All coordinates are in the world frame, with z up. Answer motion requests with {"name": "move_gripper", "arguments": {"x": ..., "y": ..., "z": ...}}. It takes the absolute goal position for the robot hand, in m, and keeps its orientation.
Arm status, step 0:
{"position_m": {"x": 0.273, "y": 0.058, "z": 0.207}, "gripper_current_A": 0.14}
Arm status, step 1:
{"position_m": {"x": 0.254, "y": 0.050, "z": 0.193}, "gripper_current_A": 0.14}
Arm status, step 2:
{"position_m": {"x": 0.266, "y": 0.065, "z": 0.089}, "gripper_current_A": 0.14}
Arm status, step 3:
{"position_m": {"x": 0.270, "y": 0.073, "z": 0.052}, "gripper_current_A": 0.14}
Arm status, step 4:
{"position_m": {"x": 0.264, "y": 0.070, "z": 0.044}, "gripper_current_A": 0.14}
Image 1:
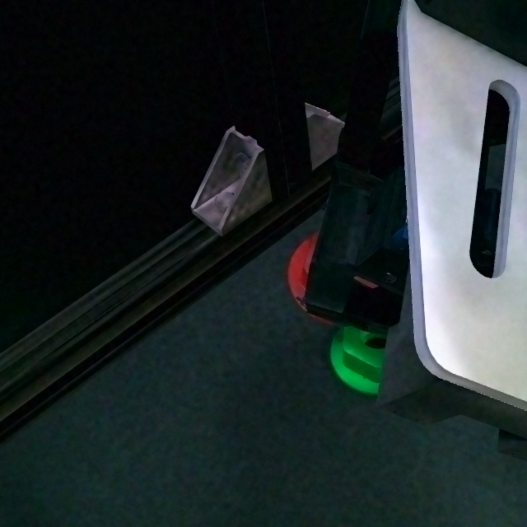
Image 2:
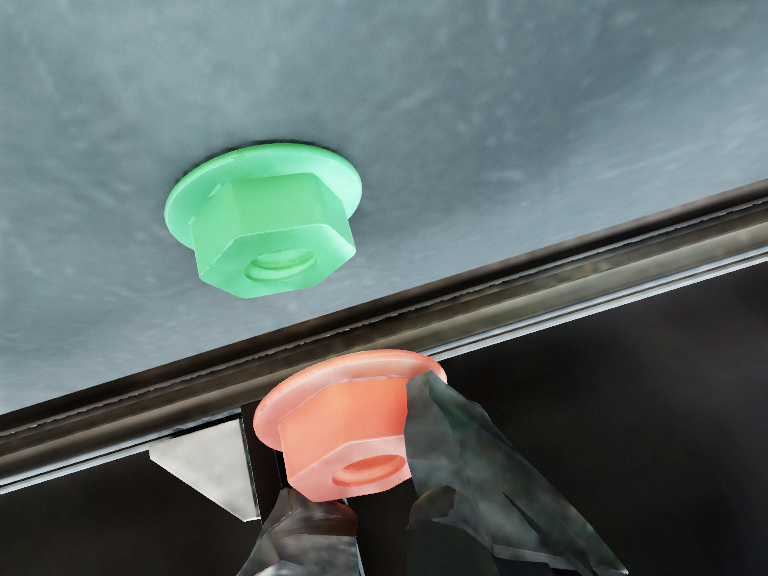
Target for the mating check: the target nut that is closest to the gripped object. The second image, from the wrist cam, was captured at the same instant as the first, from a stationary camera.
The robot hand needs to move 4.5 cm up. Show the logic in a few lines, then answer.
Now at {"x": 0.264, "y": 0.070, "z": 0.044}
Move by {"x": 0.000, "y": 0.000, "z": 0.045}
x: 0.264 + 0.000 = 0.264
y: 0.070 + 0.000 = 0.070
z: 0.044 + 0.045 = 0.089
=> {"name": "move_gripper", "arguments": {"x": 0.264, "y": 0.070, "z": 0.089}}

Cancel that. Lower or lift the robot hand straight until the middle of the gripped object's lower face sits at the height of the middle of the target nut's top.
{"name": "move_gripper", "arguments": {"x": 0.264, "y": 0.070, "z": 0.021}}

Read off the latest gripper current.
0.14 A

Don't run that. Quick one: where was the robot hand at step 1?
{"x": 0.254, "y": 0.050, "z": 0.193}

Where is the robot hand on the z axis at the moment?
0.044
